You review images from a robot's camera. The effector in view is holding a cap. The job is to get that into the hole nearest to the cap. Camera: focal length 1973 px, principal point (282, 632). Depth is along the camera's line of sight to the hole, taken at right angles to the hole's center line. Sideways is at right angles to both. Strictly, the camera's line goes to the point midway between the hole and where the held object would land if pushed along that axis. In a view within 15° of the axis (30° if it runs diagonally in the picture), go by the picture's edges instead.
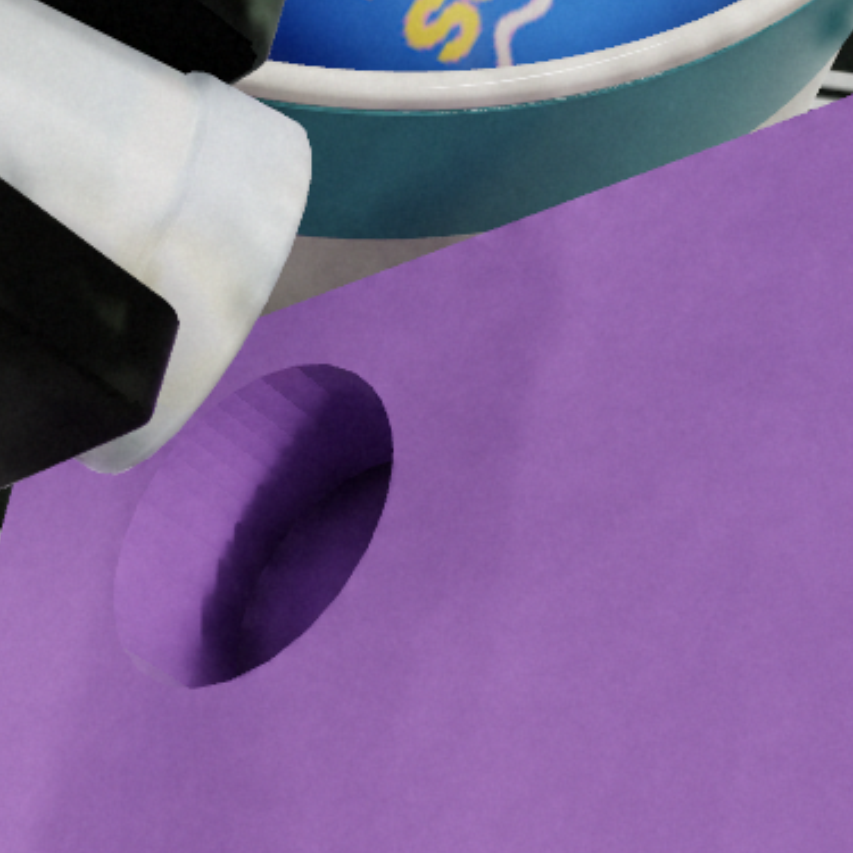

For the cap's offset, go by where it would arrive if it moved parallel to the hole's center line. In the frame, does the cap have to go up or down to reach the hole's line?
It has to go down in the frame.

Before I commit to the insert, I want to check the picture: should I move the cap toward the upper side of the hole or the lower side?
Move it toward the lower side in the picture.

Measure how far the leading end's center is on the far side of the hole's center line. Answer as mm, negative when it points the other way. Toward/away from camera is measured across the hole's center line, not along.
-11

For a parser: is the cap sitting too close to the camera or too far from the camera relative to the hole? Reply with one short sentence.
It is too close to the camera.

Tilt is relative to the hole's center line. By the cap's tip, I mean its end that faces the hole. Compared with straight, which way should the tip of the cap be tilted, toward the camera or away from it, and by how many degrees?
Away from the camera, 15°

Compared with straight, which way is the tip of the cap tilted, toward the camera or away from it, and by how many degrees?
Toward the camera, 15°

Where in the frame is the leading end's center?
(200, 301)

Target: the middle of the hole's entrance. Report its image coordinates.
(246, 521)

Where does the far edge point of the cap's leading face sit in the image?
(155, 270)

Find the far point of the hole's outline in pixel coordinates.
(166, 455)

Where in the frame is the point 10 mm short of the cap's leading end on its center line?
(64, 219)

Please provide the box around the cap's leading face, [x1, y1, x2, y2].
[92, 127, 320, 479]

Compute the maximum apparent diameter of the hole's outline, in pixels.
368

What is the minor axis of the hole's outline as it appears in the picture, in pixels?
219

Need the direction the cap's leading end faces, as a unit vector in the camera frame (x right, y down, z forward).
[0.81, 0.43, 0.40]

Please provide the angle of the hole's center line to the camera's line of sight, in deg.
53

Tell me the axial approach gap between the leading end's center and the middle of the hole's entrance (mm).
21

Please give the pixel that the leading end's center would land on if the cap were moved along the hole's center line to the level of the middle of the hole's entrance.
(407, 466)
